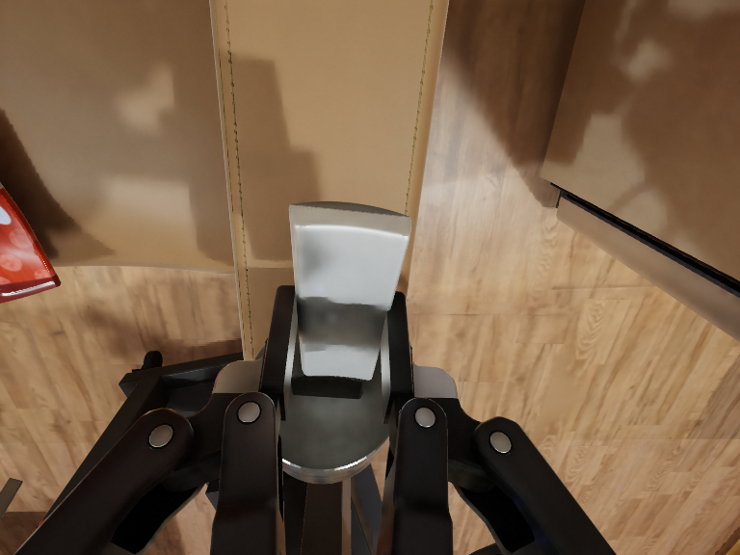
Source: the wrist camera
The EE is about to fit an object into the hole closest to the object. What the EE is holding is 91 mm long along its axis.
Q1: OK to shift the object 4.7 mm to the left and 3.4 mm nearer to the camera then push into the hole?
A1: No. Swing the object's rear end 4° nearer to the camera, pivoting on its leading end. Then make that move, and push it straight in.

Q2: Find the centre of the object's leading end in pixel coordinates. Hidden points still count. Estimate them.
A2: (337, 370)

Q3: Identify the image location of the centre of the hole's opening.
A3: (326, 384)

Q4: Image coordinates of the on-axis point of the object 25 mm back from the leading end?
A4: (340, 342)

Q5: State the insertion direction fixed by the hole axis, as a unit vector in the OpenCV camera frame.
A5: [-0.10, 0.56, 0.82]

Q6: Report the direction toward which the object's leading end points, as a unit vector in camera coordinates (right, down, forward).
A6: [-0.10, 0.62, 0.78]

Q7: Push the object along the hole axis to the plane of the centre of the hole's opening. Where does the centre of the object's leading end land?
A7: (337, 377)
